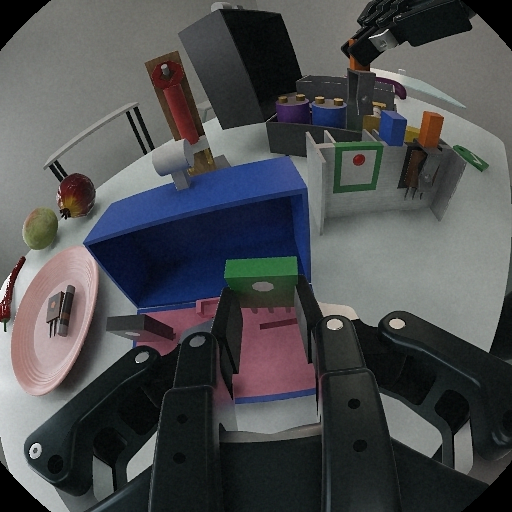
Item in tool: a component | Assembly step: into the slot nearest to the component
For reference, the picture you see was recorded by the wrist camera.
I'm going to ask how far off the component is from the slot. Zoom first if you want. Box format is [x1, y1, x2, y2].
[220, 240, 320, 340]
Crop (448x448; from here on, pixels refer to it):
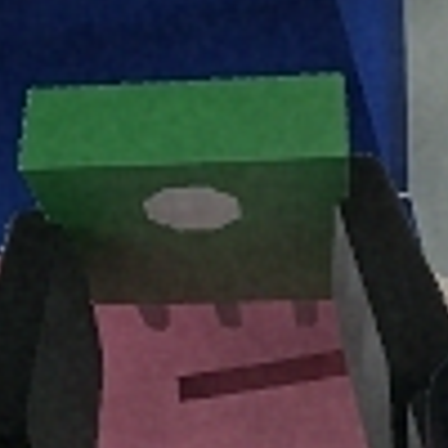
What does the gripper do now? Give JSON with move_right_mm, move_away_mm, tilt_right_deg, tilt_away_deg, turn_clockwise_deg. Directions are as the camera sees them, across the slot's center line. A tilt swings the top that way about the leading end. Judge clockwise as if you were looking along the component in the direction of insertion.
{"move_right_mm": 2.3, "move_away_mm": -5.8, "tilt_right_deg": -1, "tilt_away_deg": 2, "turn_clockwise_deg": -8}
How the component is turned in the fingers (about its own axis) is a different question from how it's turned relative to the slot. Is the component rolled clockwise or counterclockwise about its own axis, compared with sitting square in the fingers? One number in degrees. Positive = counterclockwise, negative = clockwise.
-7
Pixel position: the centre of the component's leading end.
(234, 326)
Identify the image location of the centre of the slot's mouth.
(265, 375)
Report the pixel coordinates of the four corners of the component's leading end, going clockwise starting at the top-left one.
(156, 321), (313, 317), (313, 330), (155, 334)
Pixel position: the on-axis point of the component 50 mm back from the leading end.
(187, 143)
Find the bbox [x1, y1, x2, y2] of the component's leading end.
[155, 317, 313, 334]
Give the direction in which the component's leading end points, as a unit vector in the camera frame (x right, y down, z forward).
[0.15, 0.56, 0.81]
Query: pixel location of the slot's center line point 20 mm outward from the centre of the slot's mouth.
(251, 324)
